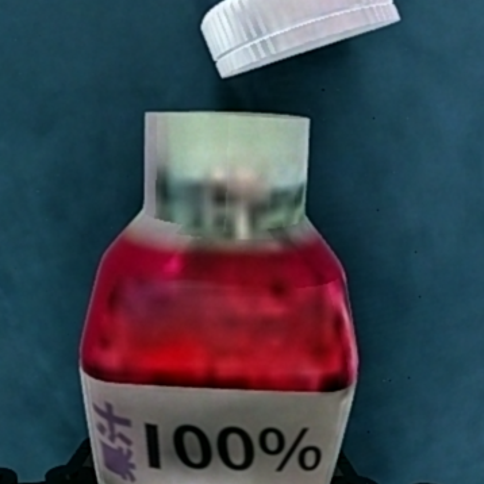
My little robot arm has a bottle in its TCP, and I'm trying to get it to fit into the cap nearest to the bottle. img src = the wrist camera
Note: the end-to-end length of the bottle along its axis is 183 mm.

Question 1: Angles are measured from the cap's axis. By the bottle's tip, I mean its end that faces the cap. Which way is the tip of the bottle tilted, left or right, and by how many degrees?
Right, 24 degrees

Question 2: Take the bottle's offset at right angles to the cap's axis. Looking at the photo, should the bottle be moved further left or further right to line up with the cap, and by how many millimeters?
Further right, 21.1 mm

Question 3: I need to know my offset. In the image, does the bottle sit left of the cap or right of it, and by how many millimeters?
Left of it, 21.1 mm

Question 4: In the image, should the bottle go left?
No
